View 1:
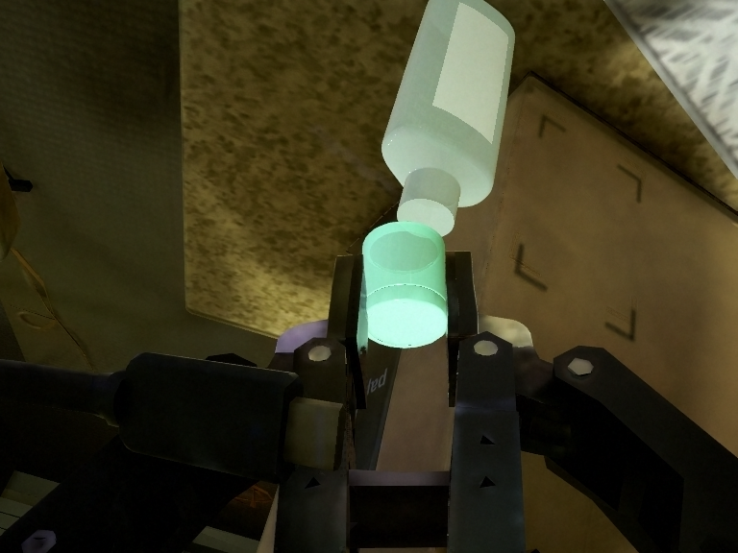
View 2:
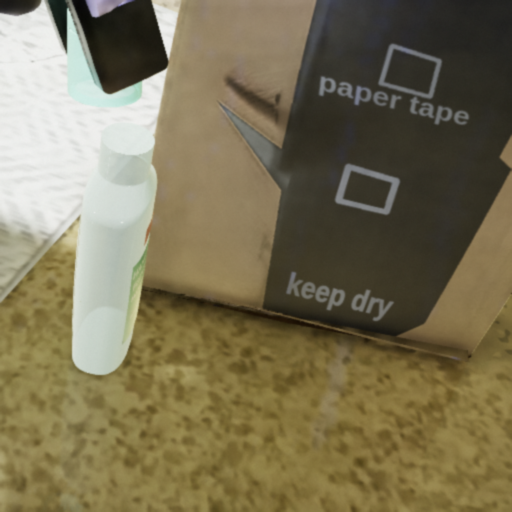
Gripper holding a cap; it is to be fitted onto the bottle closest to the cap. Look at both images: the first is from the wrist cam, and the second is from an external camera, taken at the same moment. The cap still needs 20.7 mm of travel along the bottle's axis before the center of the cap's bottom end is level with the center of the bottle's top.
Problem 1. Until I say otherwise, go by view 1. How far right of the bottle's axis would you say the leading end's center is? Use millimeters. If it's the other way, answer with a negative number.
-4.1
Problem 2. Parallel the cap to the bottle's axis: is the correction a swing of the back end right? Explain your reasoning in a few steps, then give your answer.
Leading end at [403, 247]
20 mm back along its center line: [404, 307]
If it were straight, that would be at [388, 306]
The difference has a component of 15.5 px right
At about 3.88 px/mm, that's 15.5 / 3.88 = 4.0 mm
Its back end leans asin(4.0 / 20) = 12° that way, so its leading end points left
Answer: No
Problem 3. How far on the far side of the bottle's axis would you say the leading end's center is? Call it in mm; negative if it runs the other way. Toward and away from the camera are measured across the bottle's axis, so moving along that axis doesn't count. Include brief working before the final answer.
View 1: leading end at [403, 247], bottle at [425, 219]
View 2: leading end at [105, 92], bottle at [128, 138]
Let g be the gap along the axis, d the offset away from view 1's camera, and s the offset to the right in view 1
s ≈ -4.1 mm
In view 1 it looks 8.9 mm out along the axis: 0.75 g + 0.66 d + 0.01 s = 8.9
In view 2 it looks -8.6 mm across the axis (right is positive): 0.96 d - 0.27 s = -8.6
Solving: g = 20.8 mm, d = -10.1 mm
Answer: -10.1
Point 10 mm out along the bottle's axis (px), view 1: [419, 244]
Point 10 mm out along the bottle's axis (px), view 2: [131, 113]
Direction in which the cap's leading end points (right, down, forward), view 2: [-0.11, 0.84, 0.54]
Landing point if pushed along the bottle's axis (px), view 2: [99, 146]
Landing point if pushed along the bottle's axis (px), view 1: [417, 193]
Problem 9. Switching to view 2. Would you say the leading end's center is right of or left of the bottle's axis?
Left
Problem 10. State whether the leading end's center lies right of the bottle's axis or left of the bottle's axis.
Left
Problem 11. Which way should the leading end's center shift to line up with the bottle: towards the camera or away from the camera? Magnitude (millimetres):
Away, 6.5 mm
